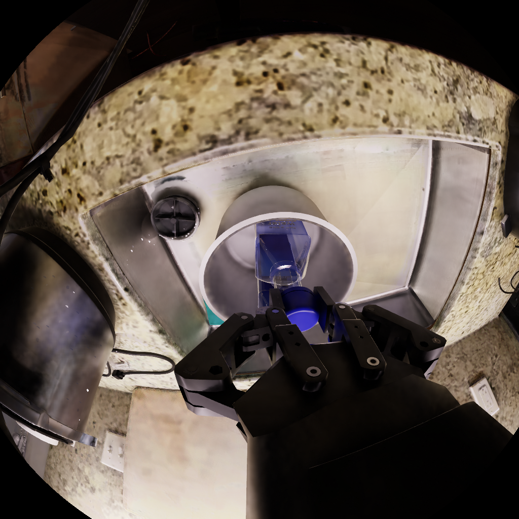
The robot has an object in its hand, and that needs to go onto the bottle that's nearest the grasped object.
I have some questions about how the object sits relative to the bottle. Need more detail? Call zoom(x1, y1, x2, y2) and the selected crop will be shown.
zoom(250, 250, 350, 350)
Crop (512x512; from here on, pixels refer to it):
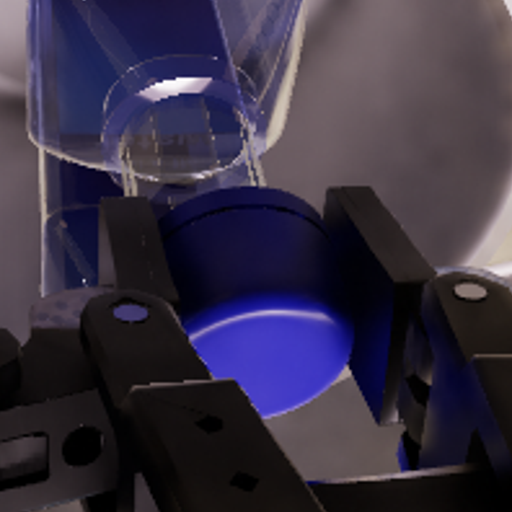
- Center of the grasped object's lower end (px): (233, 259)
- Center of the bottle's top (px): (199, 221)
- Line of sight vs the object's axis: 46.7°
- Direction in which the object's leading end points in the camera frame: [-0.03, -0.56, 0.83]
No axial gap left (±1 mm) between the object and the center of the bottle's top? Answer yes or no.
No
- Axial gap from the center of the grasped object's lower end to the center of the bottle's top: 17 mm
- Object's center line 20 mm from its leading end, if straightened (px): (253, 356)
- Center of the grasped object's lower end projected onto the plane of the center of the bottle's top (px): (218, 187)
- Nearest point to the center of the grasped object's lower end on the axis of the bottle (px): (212, 293)
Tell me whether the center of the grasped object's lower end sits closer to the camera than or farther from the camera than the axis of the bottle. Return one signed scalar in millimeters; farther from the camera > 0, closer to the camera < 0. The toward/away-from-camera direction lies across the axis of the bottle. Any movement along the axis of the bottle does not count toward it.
-7
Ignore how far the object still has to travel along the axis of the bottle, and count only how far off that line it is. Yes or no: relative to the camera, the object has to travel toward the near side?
No
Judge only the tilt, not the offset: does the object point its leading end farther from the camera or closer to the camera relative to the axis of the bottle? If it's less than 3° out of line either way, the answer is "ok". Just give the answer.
ok
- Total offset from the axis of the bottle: 8 mm
